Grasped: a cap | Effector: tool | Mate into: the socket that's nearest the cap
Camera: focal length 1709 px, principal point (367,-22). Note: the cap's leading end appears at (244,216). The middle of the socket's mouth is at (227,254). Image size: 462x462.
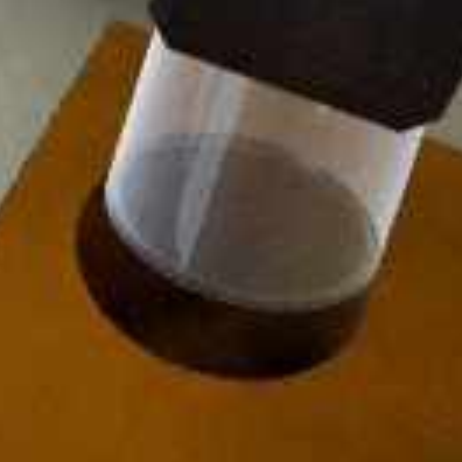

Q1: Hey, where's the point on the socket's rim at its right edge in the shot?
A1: (371,303)

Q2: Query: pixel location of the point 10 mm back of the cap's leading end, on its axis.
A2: (277,116)

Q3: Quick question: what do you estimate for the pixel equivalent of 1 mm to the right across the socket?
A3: 12.3

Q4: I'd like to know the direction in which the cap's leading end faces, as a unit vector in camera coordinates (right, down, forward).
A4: [-0.29, 0.85, 0.43]

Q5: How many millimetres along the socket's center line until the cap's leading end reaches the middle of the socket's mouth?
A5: 2.3 mm

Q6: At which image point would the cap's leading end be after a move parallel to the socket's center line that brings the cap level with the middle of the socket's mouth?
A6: (238,235)

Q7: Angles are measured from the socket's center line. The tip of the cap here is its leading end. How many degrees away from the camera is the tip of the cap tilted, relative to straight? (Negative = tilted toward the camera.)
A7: -11°

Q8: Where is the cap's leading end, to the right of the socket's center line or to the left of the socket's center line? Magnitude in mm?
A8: 0.3 mm right

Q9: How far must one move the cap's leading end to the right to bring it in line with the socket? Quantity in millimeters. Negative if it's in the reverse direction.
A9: -0.3

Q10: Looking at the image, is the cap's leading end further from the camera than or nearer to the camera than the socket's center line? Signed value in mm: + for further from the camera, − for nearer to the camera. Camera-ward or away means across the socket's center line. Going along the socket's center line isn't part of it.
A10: 2.4

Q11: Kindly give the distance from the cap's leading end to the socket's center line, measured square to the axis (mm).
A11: 2.4
